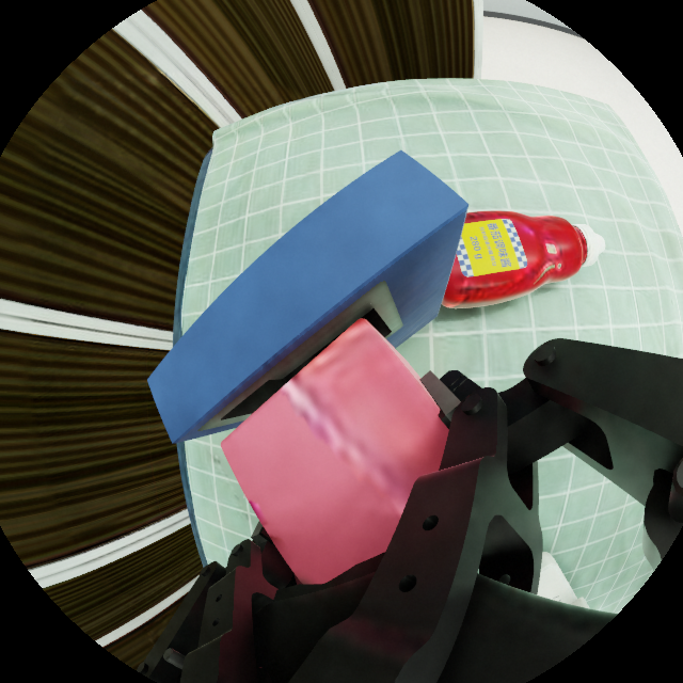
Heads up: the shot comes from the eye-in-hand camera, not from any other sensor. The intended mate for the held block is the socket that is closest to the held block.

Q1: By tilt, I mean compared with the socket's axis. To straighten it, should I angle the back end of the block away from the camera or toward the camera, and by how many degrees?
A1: Away from the camera, 11 degrees
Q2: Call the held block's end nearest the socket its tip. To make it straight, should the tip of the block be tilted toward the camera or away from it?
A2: The tip should be tilted 11° toward the camera.
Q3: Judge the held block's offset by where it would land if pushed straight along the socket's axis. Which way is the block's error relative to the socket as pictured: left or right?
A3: Left
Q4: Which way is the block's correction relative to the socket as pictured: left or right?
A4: Right
